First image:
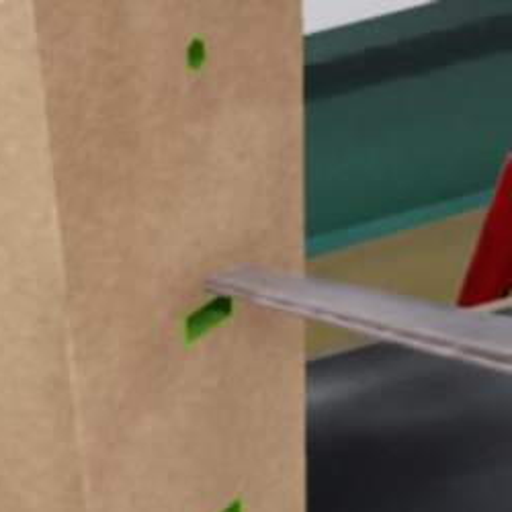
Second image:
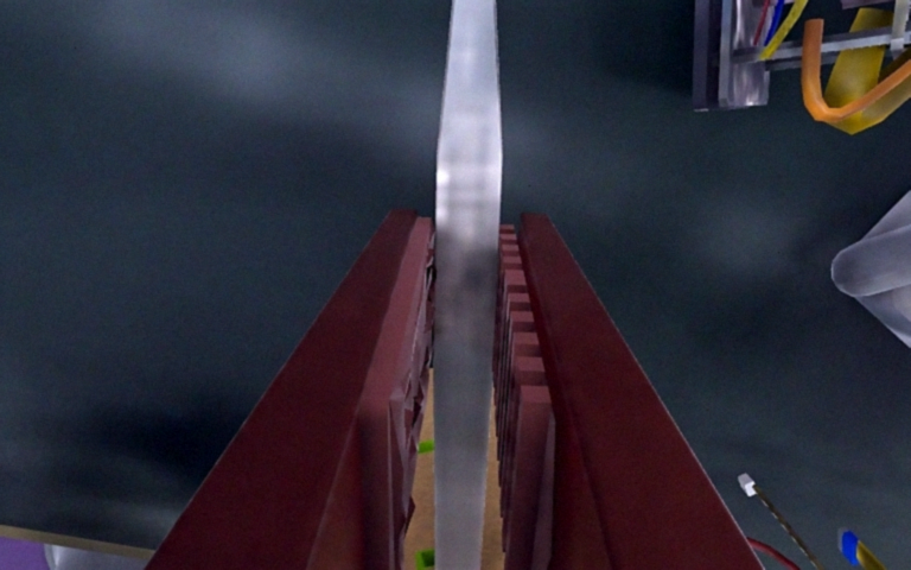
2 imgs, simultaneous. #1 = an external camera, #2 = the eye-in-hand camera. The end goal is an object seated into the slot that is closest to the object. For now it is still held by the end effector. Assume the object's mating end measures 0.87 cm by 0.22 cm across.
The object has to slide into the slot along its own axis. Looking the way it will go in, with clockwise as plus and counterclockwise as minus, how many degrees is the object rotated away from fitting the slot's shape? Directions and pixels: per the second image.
+8.7°

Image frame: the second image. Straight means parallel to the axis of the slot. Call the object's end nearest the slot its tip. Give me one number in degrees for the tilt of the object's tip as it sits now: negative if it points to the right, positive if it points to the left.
+10.5°

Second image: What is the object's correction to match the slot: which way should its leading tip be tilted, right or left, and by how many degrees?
Right, 10.5 degrees

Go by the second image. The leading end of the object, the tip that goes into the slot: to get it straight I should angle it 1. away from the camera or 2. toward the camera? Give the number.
2

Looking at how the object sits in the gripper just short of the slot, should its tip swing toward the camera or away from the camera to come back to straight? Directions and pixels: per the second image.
Its tip should swing 2.4° toward the camera.

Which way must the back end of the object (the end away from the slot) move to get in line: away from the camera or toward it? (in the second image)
Away from the camera

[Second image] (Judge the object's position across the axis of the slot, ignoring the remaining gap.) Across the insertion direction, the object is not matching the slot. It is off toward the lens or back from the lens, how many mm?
Toward the lens, 7.2 mm.

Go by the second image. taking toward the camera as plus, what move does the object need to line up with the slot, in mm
-7.2 mm

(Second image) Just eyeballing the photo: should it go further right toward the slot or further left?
It should go further left.

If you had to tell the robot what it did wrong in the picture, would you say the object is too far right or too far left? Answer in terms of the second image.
I'd say it's too far right.

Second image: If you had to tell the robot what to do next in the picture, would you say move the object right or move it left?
I'd say move it left.
